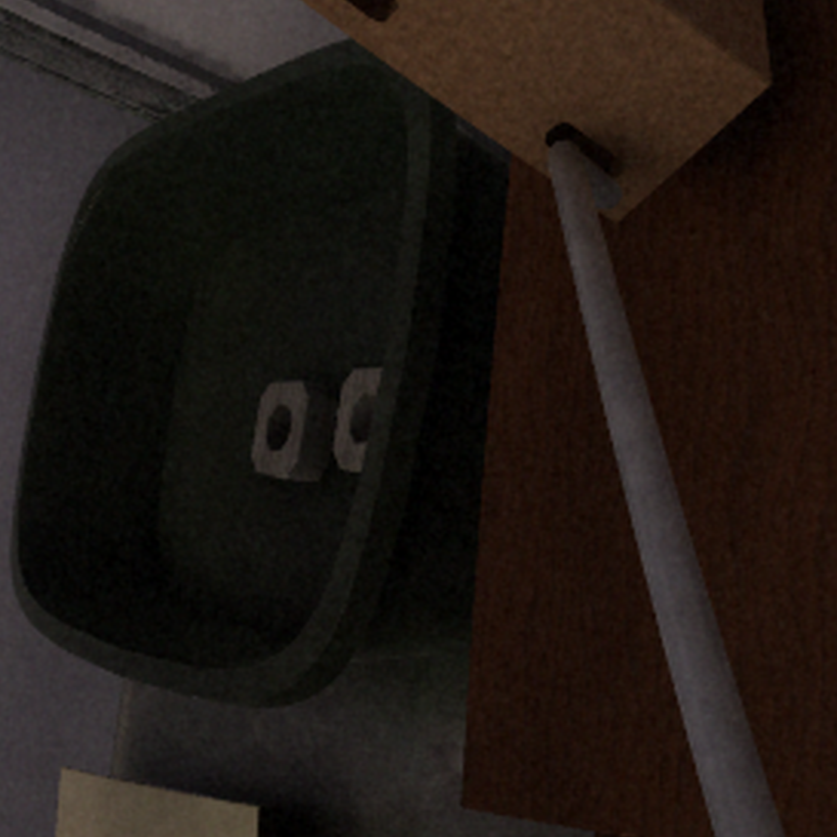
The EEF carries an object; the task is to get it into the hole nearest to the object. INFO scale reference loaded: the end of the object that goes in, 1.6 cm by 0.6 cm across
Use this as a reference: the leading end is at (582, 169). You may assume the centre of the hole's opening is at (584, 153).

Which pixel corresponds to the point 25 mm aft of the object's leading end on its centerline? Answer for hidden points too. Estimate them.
(600, 235)
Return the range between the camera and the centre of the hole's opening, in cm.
26.7 cm
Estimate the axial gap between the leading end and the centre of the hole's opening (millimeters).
5.4
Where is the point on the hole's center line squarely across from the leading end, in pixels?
(583, 169)
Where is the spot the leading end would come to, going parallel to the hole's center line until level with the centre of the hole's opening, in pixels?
(584, 153)
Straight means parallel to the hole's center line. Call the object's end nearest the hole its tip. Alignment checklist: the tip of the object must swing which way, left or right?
right
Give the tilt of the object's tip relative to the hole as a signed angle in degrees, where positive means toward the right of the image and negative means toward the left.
-9.2°
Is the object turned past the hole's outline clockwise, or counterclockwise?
clockwise
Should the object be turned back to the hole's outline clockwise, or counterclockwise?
counterclockwise
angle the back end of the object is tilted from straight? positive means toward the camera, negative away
+10.3°
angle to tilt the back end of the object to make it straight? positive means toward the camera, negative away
-10.3°
